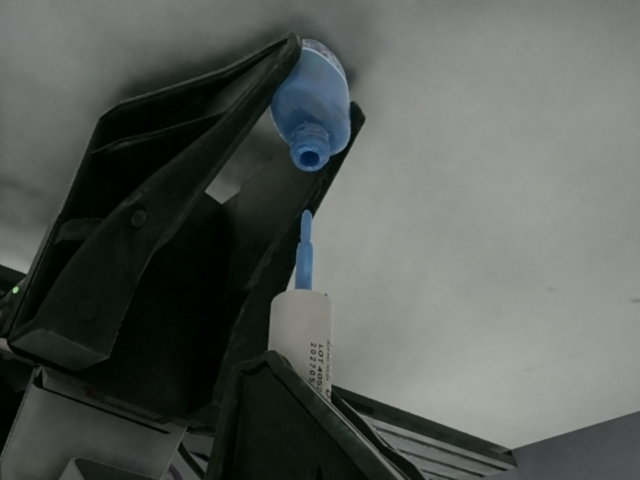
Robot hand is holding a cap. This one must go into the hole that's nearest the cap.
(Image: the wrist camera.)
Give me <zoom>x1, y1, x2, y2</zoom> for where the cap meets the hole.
<zoom>190, 110, 390, 310</zoom>
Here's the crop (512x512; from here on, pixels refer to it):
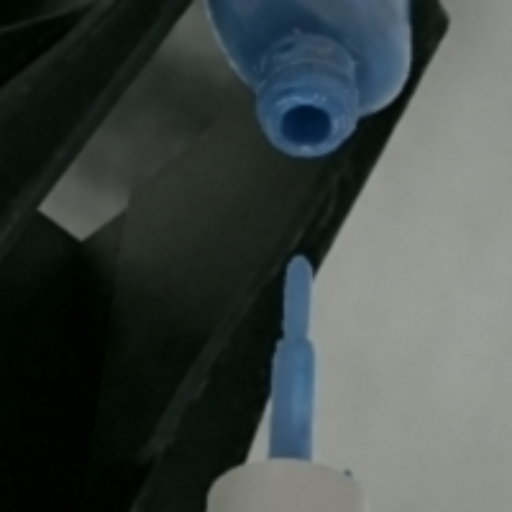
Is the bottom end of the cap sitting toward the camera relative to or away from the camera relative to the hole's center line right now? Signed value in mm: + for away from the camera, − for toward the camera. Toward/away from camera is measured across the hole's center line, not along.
7
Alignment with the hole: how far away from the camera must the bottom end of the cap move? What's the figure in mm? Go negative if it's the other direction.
-7
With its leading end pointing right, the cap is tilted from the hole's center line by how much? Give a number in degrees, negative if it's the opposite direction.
1
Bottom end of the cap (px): (300, 259)
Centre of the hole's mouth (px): (306, 125)
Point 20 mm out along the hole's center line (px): (303, 242)
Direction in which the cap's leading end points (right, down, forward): [0.02, -0.77, 0.63]
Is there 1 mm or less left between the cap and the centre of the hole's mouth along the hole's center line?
No
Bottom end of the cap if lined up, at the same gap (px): (304, 218)
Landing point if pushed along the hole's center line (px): (302, 167)
